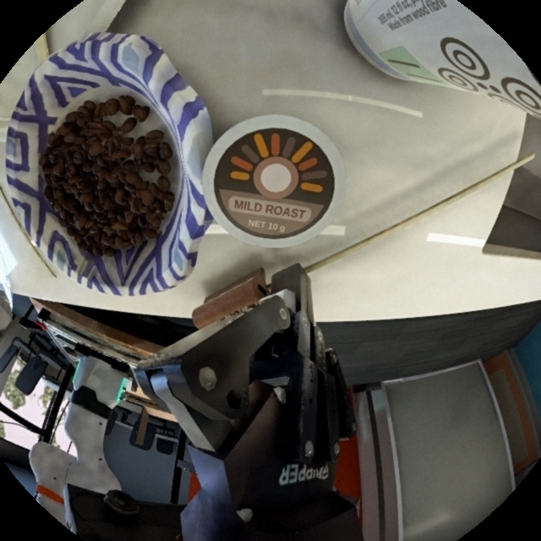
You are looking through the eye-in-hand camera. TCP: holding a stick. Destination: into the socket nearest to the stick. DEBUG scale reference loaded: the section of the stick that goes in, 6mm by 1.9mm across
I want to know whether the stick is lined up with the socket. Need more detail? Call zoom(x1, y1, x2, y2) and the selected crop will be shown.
zoom(220, 250, 320, 350)
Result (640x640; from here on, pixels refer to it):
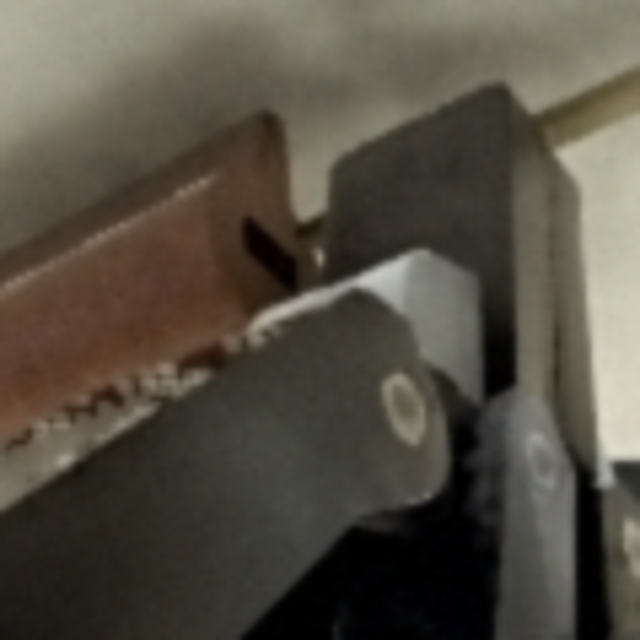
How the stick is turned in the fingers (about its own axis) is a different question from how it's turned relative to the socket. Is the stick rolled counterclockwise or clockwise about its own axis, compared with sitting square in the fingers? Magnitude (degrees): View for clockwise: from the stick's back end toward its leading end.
Unclear from this view: somewhere between 15.0 degrees clockwise and 29.0 degrees counterclockwise. I'd look again from closer, or from another side.
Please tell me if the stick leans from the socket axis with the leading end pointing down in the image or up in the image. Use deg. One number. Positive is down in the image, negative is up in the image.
-1.1
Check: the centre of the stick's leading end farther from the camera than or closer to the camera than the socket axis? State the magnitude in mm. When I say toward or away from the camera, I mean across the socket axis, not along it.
8.8 mm farther
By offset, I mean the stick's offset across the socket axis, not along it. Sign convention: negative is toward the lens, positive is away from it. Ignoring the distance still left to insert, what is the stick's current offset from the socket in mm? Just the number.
8.8
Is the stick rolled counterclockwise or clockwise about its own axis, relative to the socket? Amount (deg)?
Unclear from this view: somewhere between 0.0 degrees and 44.0 degrees counterclockwise. A closer look or another angle would help.
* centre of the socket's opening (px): (271, 255)
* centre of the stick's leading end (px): (309, 240)
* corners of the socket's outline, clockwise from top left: (245, 211), (298, 262), (297, 298), (242, 247)
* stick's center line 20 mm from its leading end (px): (470, 164)
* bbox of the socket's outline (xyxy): [242, 211, 298, 298]
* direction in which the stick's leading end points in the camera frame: [-0.81, 0.41, 0.41]
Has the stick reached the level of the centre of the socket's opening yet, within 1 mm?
yes
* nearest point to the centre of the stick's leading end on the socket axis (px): (273, 254)
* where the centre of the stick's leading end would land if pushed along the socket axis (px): (307, 241)
